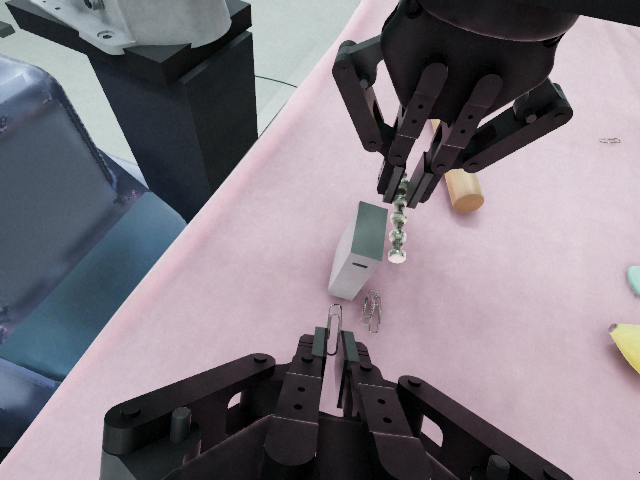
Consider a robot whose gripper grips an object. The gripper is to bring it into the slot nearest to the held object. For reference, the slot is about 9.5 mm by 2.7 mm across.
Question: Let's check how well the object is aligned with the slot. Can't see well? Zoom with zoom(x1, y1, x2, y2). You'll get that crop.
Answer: zoom(250, 220, 400, 370)
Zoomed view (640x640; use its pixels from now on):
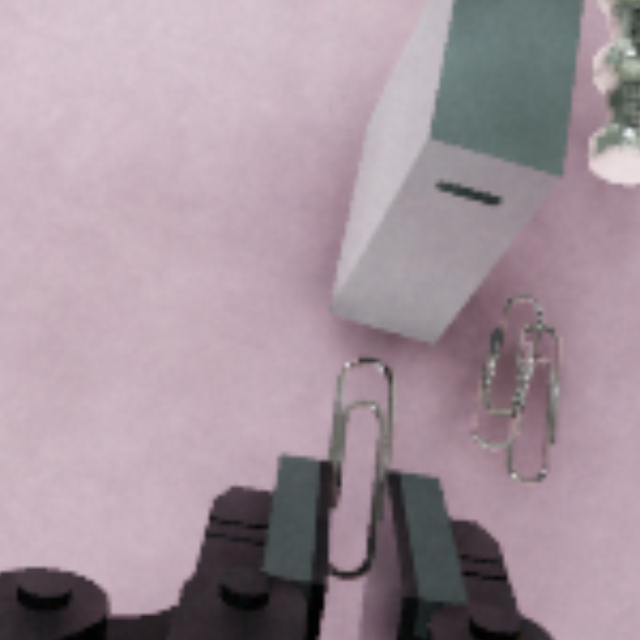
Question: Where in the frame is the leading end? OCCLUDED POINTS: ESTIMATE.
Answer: (370, 358)
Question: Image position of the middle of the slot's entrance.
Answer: (468, 193)
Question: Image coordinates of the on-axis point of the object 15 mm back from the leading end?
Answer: (358, 470)
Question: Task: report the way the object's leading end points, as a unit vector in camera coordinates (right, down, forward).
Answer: [0.13, -0.81, 0.58]
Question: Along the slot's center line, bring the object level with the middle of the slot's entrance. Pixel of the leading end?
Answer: (404, 182)
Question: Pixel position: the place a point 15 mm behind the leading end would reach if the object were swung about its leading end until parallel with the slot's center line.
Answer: (348, 469)
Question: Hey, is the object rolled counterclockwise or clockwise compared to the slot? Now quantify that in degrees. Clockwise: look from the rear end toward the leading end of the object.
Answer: Hard to tell from this view: probably between 12° clockwise and 21° counterclockwise. A closer look or another angle would help.
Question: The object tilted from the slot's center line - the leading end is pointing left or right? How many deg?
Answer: 4° left
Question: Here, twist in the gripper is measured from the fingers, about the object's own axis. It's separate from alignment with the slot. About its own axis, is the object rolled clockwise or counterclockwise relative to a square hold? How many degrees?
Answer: Can't tell exactly from this view: somewhere between 17° clockwise and 16° counterclockwise. I'd look again from closer, or from another side.
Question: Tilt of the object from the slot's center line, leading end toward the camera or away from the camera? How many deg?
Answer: 1° away
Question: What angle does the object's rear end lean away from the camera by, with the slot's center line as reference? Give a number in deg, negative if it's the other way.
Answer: -1
